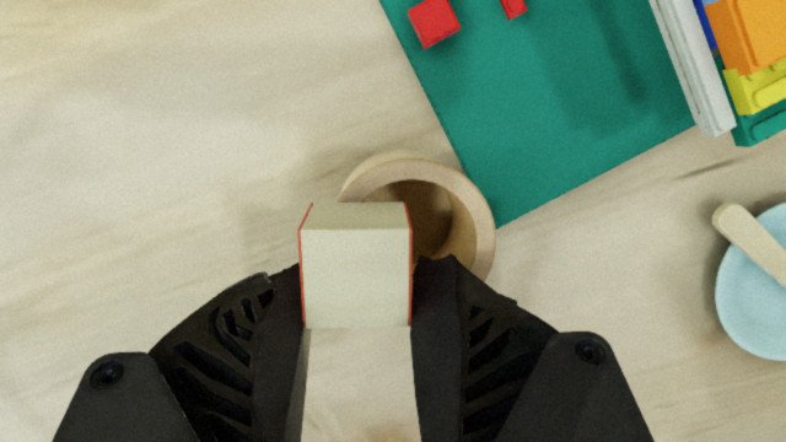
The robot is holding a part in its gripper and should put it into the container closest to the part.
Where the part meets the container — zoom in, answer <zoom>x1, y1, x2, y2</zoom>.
<zoom>140, 22, 560, 442</zoom>
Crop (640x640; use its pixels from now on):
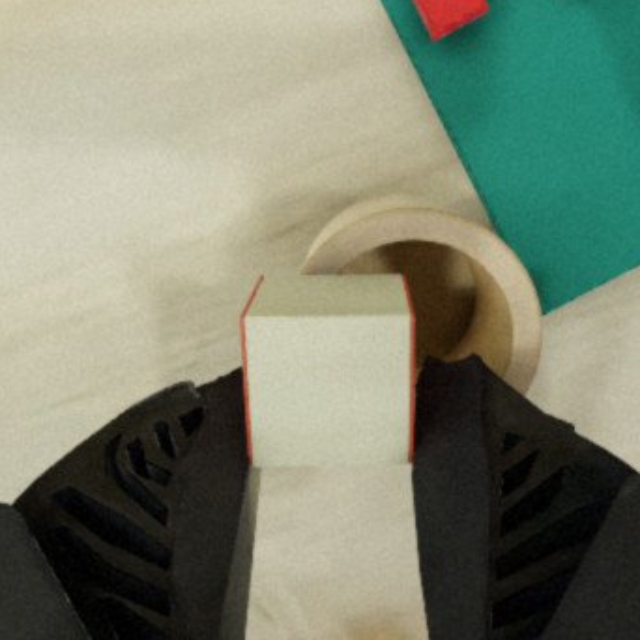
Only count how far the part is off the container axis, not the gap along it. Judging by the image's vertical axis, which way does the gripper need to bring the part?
Down
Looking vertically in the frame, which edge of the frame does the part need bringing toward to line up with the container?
The bottom edge
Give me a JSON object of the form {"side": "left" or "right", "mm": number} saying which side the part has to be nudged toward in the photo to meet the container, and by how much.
{"side": "right", "mm": 17.5}
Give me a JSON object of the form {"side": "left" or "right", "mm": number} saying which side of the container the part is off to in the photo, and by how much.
{"side": "left", "mm": 17.5}
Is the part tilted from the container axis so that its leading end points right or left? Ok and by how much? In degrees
0°
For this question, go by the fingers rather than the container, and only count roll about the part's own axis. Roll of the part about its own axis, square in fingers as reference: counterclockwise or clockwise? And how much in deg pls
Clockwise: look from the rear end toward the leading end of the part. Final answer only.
Clockwise, 1°
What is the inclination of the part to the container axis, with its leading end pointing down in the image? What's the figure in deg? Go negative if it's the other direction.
-5
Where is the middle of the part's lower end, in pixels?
(334, 339)
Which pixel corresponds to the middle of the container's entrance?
(413, 339)
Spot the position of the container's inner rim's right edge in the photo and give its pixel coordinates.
(513, 338)
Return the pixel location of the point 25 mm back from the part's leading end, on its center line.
(330, 385)
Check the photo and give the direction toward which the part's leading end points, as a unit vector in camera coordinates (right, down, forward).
[-0.04, -0.29, 0.96]
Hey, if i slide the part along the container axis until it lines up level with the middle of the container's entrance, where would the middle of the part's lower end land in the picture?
(334, 335)
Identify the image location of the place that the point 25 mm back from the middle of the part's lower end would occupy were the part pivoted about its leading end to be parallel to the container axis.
(330, 373)
